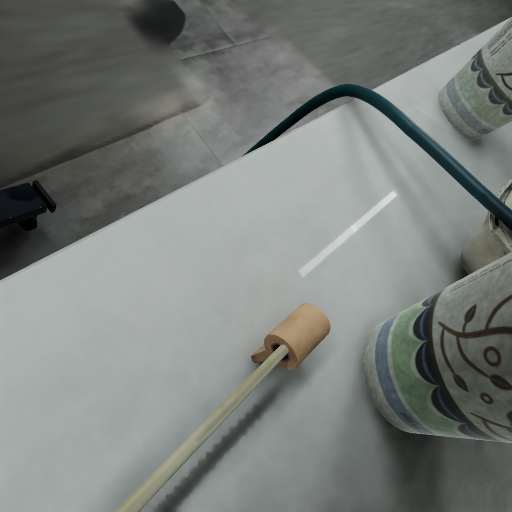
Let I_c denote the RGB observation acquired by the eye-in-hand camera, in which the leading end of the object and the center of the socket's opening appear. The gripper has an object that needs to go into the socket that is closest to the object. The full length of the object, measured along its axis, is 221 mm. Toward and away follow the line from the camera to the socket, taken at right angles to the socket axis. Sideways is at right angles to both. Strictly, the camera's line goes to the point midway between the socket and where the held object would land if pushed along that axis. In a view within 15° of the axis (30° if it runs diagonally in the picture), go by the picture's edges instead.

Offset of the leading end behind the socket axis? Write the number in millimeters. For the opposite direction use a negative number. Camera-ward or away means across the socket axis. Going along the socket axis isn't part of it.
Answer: -7.1

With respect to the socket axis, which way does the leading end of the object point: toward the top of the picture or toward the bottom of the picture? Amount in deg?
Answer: 1.5° up

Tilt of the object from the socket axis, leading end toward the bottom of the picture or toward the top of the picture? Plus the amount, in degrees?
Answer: 1.5° up

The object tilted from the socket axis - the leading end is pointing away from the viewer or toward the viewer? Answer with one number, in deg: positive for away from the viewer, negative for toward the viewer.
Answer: -4.0

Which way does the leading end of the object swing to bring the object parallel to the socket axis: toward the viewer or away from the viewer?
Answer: Away
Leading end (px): (285, 347)
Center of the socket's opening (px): (280, 352)
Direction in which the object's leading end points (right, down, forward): [0.65, -0.51, 0.57]
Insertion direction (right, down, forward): [0.65, -0.45, 0.62]
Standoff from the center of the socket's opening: 1.3 mm
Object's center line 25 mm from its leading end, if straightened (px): (242, 389)
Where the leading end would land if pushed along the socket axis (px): (287, 345)
